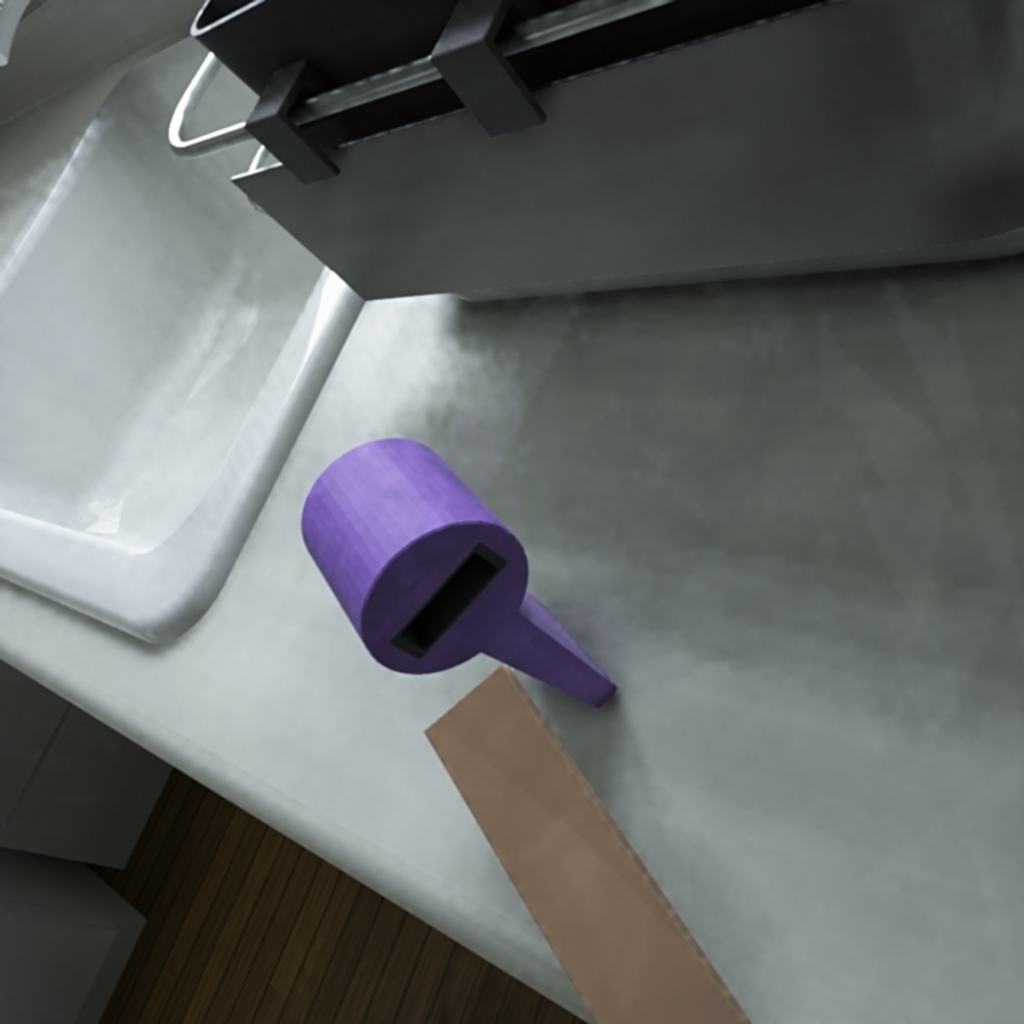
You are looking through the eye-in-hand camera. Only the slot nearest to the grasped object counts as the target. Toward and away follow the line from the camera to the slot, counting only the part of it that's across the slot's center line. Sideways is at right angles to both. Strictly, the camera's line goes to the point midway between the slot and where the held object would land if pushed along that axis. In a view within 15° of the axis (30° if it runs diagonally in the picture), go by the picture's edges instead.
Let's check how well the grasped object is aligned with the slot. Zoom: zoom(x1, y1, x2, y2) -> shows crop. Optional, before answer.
zoom(180, 320, 780, 920)
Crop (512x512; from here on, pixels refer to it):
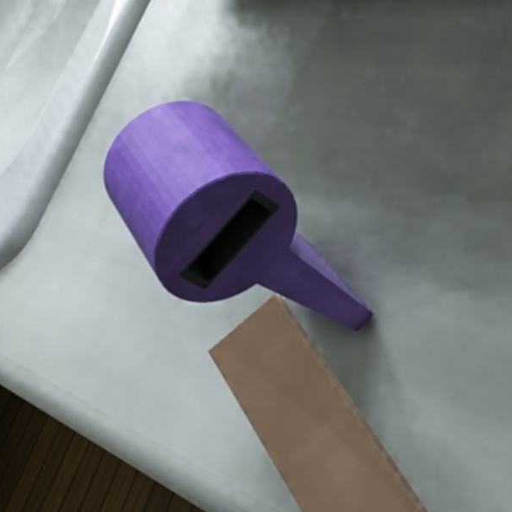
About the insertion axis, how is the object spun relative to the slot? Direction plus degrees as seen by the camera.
CW 2°
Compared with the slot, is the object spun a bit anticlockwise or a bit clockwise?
clockwise
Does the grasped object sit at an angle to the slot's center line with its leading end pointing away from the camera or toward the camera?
Toward
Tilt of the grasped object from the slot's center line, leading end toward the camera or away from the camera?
Toward
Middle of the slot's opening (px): (229, 240)
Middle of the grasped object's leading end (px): (244, 324)
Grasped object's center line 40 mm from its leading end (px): (337, 469)
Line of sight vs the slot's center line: 46 deg
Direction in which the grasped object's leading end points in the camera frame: [-0.53, -0.69, 0.50]
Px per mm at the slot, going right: 3.6
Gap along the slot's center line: 29.2 mm
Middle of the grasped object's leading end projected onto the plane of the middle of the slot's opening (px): (196, 254)
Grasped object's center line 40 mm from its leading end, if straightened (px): (331, 450)
